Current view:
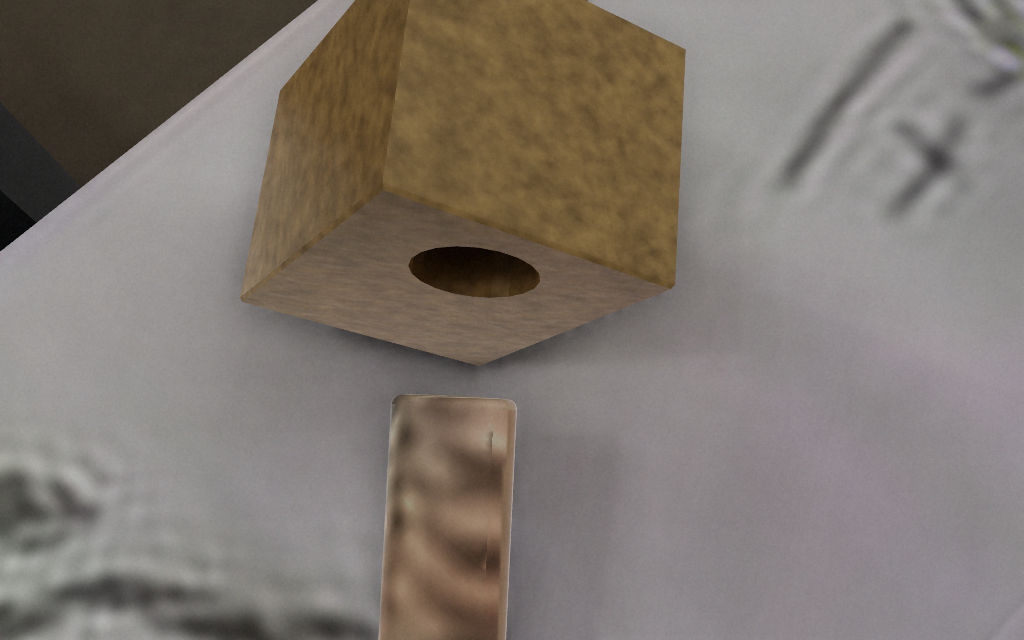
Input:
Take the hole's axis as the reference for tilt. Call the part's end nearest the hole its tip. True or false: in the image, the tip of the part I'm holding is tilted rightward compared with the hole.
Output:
False

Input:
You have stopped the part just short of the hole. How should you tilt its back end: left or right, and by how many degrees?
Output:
Left, 4°

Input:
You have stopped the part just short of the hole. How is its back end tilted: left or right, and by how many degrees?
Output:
Right, 4°

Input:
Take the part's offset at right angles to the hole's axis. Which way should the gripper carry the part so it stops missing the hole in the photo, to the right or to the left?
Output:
It should carry it to the right.

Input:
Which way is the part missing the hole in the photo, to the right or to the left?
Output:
It's missing it to the left.

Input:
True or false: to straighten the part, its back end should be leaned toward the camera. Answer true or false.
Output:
true

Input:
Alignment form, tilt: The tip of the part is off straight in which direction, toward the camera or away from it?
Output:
The tip is off straight by 16° toward the camera.

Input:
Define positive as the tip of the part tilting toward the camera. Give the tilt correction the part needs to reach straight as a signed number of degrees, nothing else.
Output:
-16
